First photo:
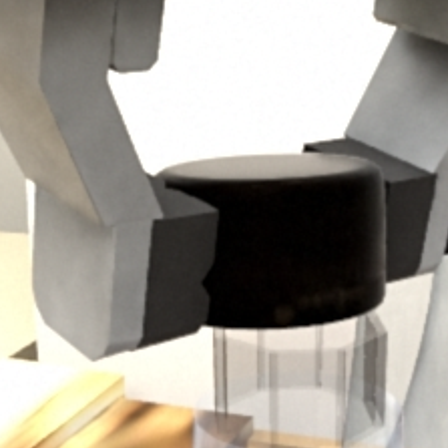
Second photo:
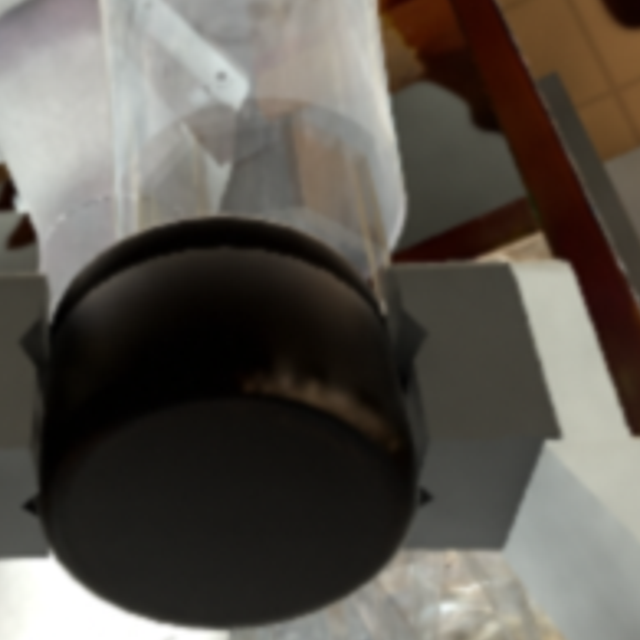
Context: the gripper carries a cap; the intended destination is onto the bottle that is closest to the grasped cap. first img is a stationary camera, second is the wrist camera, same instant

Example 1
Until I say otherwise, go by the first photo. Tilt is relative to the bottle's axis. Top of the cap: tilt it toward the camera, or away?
Toward

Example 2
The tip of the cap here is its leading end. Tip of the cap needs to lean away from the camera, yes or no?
Yes

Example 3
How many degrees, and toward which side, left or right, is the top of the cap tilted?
2 degrees, left

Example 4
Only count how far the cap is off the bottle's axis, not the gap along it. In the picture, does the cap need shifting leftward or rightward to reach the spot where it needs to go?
It needs shifting rightward.

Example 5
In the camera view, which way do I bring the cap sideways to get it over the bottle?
To the right

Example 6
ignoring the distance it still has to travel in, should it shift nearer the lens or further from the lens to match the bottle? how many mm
further from the lens, 3.5 mm

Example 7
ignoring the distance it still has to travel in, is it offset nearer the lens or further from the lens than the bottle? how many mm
nearer the lens, 3.5 mm
